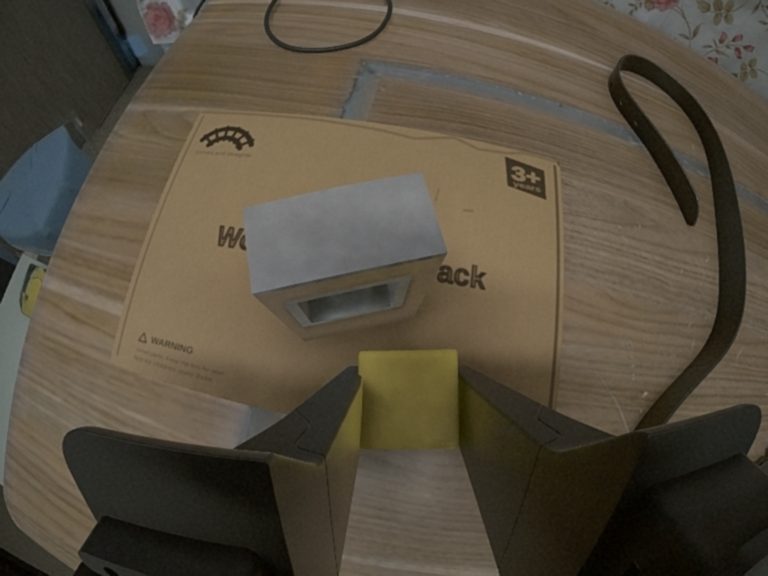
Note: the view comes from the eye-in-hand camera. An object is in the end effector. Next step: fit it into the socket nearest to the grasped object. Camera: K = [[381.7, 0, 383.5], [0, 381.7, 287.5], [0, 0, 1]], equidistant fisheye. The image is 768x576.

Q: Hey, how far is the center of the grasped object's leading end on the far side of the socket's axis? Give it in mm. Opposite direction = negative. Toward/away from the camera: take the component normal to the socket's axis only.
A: 0.6

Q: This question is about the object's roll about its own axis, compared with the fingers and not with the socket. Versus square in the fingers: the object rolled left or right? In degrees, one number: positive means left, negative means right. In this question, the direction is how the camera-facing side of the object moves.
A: 8

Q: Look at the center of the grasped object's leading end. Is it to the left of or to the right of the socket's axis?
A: Right

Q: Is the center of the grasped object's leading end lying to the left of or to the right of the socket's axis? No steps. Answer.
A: Right

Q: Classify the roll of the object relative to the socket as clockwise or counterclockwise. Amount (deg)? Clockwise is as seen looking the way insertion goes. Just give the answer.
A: 8° counterclockwise

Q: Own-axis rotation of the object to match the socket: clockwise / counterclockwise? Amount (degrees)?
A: 8° clockwise

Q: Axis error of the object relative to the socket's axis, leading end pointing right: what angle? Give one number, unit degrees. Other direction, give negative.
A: 13
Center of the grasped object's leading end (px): [409, 355]
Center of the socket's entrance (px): [350, 304]
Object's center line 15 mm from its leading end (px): [409, 407]
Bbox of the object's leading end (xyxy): [357, 348, 457, 360]
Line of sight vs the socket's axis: 76°
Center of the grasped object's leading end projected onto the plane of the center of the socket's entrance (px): [394, 294]
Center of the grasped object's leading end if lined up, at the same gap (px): [363, 365]
